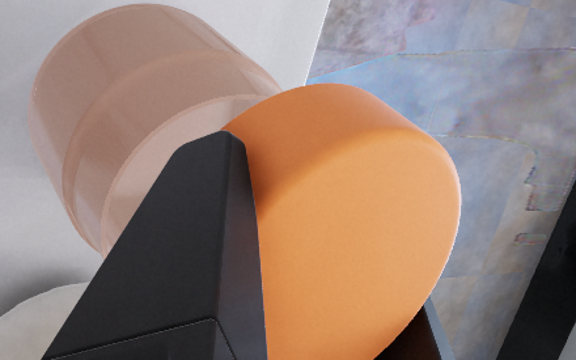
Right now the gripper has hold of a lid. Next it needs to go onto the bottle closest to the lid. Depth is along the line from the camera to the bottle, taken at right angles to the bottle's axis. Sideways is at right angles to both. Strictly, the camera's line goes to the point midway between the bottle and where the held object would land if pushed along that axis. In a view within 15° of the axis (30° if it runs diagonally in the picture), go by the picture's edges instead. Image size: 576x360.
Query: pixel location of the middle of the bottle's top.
(224, 208)
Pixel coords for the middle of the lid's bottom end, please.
(287, 220)
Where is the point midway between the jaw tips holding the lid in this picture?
(304, 208)
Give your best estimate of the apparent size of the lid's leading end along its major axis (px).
312
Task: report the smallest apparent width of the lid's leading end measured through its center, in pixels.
199
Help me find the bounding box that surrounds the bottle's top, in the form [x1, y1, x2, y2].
[100, 93, 330, 311]
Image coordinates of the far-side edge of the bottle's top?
(282, 272)
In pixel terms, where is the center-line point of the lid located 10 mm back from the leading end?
(318, 251)
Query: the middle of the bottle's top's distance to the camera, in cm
15.7 cm
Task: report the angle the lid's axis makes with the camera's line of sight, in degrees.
50.0
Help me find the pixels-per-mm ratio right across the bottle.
5.2
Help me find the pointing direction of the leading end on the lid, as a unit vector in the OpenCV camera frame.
[-0.60, -0.43, 0.67]
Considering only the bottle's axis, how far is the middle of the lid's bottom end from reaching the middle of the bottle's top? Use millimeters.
15.1 mm
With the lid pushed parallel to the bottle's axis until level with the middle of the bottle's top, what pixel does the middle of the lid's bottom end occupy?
(251, 182)
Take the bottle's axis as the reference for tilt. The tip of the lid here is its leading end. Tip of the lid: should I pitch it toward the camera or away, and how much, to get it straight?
Away, 6.4°
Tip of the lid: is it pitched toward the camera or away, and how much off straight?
Toward, 6.4°
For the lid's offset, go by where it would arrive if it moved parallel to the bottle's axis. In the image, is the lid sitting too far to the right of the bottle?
Yes
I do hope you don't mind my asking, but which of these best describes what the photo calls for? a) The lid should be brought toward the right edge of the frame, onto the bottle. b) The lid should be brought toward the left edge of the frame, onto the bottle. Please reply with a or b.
b
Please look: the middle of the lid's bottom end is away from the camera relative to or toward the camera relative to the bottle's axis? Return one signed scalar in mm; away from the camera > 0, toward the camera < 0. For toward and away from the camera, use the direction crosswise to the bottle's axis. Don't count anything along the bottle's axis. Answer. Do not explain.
-0.3
